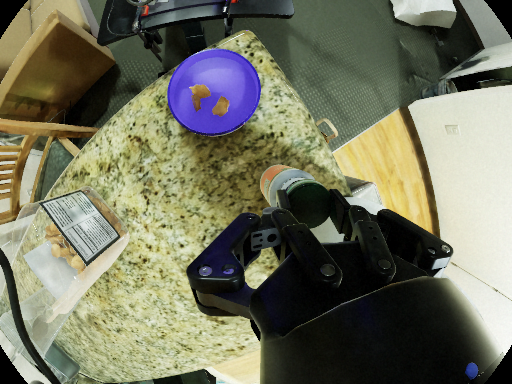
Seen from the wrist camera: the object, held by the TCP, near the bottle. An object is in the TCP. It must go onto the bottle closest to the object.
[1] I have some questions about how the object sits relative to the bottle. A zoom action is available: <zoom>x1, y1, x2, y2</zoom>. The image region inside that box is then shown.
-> <zoom>230, 160, 330, 260</zoom>
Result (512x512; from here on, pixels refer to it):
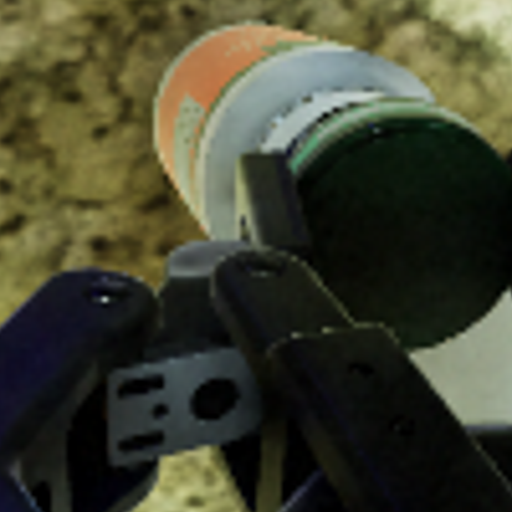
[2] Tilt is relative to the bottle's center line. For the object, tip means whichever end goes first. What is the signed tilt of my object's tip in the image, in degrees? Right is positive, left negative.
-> 8°
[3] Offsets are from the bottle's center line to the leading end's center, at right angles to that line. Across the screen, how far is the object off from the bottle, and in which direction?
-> 2 mm to the right
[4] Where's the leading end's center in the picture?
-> [389, 212]
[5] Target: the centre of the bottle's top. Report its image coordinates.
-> [371, 210]
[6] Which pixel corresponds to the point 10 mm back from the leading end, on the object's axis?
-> [402, 235]
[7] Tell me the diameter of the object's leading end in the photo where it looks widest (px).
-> 238 px
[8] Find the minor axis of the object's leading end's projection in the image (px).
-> 217 px
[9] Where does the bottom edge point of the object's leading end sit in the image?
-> [380, 320]
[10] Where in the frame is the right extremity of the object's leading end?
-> [503, 214]
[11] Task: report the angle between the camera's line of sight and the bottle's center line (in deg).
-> 23°
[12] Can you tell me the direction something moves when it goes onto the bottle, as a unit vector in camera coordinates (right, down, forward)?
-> [-0.10, -0.19, 0.98]
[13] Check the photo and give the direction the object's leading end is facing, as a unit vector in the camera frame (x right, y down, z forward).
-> [0.04, -0.31, 0.95]
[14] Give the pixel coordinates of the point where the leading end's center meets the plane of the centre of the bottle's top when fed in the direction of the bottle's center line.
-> [381, 206]
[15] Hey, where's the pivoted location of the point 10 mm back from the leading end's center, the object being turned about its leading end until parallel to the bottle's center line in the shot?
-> [410, 227]
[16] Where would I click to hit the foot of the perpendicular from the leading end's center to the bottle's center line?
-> [379, 216]
